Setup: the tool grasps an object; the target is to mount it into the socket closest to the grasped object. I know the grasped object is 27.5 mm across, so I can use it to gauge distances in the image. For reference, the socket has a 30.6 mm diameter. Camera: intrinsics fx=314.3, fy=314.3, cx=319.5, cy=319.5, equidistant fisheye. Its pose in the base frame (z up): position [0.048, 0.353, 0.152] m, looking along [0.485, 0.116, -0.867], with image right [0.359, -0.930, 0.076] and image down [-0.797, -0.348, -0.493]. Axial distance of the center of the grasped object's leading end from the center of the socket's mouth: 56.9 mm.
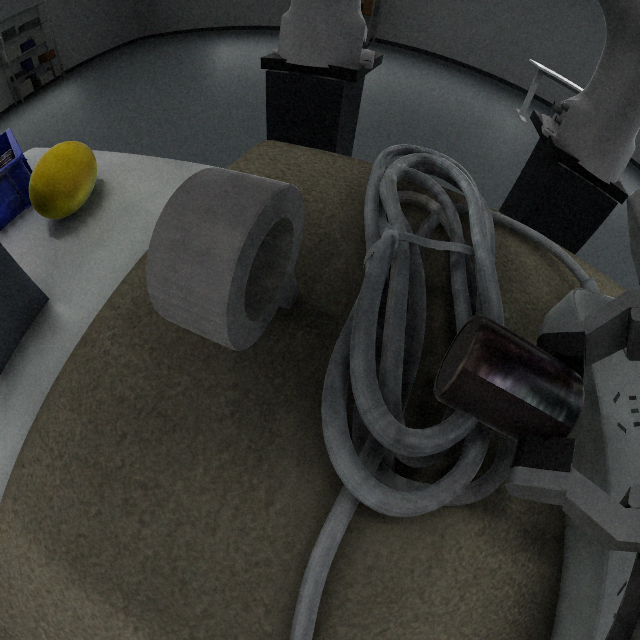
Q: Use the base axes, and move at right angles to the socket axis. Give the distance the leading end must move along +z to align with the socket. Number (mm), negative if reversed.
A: 5.1
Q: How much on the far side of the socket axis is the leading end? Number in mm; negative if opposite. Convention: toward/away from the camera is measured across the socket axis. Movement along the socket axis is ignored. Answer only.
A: 3.2
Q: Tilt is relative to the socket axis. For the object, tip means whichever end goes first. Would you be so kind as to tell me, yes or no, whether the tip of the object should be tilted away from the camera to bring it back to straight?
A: No
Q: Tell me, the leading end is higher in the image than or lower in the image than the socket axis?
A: lower
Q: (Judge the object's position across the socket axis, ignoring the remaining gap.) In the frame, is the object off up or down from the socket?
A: down
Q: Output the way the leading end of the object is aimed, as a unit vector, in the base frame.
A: [0.14, 0.99, 0.00]
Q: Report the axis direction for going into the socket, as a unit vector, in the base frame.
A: [0.00, 1.00, 0.00]
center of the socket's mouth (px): [271, 270]
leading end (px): [455, 354]
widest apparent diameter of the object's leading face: 95 px
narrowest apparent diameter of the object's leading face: 23 px
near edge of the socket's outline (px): [252, 261]
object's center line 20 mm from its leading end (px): [509, 384]
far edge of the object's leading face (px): [446, 350]
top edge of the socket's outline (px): [290, 219]
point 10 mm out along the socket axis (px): [304, 281]
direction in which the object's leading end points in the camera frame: [-0.87, -0.46, 0.19]
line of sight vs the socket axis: 72°
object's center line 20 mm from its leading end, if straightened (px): [510, 376]
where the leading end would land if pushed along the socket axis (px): [269, 285]
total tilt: 8°
